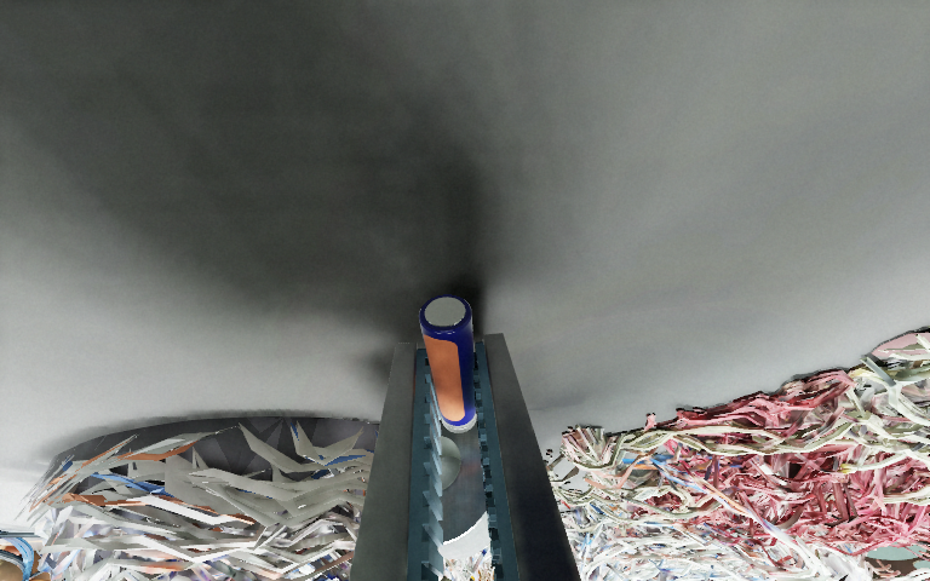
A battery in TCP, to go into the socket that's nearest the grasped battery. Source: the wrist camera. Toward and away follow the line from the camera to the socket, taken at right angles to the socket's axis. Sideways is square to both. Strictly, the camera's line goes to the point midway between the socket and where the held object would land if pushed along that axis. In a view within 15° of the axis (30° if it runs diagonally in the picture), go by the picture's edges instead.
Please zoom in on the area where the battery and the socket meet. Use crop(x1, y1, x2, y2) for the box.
crop(340, 340, 530, 530)
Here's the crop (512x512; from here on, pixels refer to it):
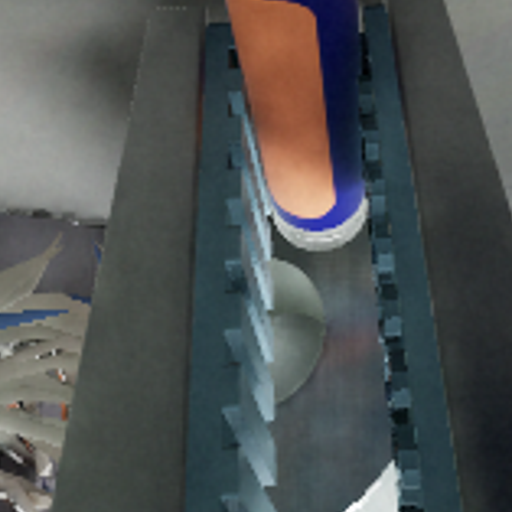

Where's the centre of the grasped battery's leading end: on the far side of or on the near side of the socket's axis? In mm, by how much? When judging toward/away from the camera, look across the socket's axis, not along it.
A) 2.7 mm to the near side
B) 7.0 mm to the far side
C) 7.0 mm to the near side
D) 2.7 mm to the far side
B

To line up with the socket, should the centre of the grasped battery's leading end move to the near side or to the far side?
Near side

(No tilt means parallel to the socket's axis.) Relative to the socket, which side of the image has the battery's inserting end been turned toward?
Left

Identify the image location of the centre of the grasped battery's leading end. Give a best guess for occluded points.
[320, 208]

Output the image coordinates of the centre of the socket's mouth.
[257, 329]

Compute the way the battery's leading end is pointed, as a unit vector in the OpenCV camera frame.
[0.05, 0.74, 0.67]

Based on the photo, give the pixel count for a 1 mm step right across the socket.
10.6

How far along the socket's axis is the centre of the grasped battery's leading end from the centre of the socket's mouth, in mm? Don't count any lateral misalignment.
1.0 mm

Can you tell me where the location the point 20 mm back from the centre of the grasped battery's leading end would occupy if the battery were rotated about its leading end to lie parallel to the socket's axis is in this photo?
[289, 118]

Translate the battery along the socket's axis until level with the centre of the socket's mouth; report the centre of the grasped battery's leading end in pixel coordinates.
[322, 212]
